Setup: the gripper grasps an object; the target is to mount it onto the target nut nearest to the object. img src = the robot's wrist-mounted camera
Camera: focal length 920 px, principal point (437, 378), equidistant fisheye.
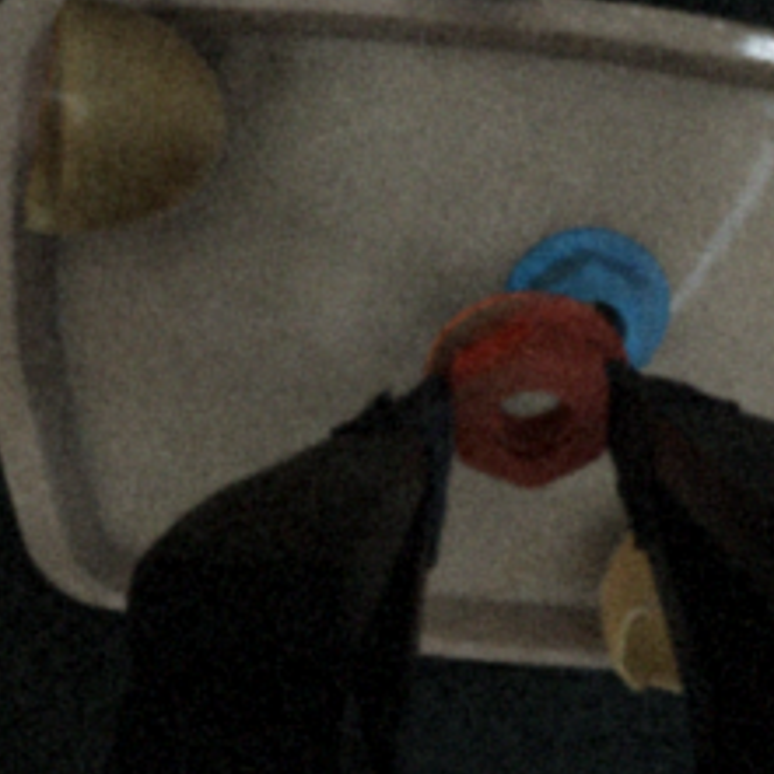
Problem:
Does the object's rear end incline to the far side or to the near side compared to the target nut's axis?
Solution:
far side
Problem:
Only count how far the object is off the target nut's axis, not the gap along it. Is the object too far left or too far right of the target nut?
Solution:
left
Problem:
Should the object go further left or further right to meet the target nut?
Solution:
right
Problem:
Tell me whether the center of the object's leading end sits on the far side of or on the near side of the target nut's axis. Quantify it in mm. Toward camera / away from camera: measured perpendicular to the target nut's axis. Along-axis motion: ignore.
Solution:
3.6 mm to the near side
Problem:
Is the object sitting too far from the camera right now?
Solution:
No
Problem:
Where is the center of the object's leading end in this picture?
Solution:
(527, 379)
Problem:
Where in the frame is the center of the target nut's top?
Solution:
(592, 333)
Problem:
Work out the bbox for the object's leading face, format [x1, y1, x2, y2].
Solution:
[424, 288, 629, 459]
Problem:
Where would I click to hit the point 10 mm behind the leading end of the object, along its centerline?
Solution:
(530, 414)
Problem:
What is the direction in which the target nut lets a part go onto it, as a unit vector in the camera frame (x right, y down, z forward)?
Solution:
[0.05, -0.44, 0.89]
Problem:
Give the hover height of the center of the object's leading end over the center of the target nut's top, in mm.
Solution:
21.8
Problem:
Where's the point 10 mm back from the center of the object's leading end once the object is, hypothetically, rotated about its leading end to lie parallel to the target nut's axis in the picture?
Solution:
(529, 407)
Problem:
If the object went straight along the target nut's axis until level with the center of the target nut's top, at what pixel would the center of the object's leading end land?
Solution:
(522, 327)
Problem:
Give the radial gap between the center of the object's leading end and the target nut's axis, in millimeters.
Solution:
13.3
